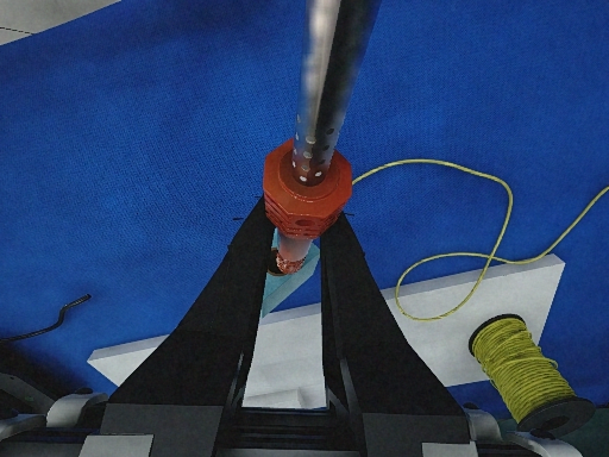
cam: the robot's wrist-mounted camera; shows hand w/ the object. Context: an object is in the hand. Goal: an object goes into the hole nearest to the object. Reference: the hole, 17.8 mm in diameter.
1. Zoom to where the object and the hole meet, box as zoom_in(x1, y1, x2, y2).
zoom_in(240, 180, 360, 300)
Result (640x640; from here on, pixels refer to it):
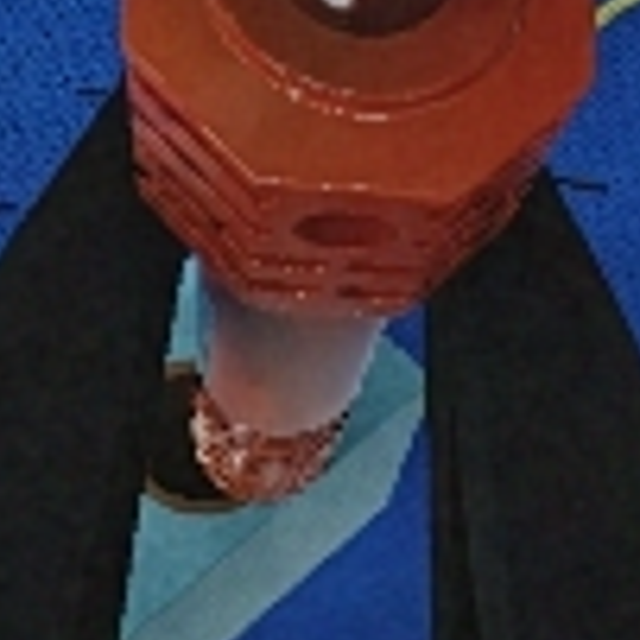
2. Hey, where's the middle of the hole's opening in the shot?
(203, 434)
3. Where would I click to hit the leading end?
(263, 436)
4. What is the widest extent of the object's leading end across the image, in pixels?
137 px
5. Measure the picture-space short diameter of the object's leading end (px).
133 px
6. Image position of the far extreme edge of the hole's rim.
(213, 371)
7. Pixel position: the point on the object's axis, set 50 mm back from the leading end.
(290, 312)
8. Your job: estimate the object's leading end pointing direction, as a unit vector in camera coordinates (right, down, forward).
[-0.10, 0.34, 0.94]
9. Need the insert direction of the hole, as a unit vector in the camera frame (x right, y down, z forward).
[-0.13, 0.52, 0.85]
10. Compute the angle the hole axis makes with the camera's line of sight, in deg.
25°
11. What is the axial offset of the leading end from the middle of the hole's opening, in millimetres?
3.3 mm
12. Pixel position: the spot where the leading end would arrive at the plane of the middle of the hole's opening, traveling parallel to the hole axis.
(261, 447)
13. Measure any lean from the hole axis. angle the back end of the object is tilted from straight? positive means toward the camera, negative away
+12°
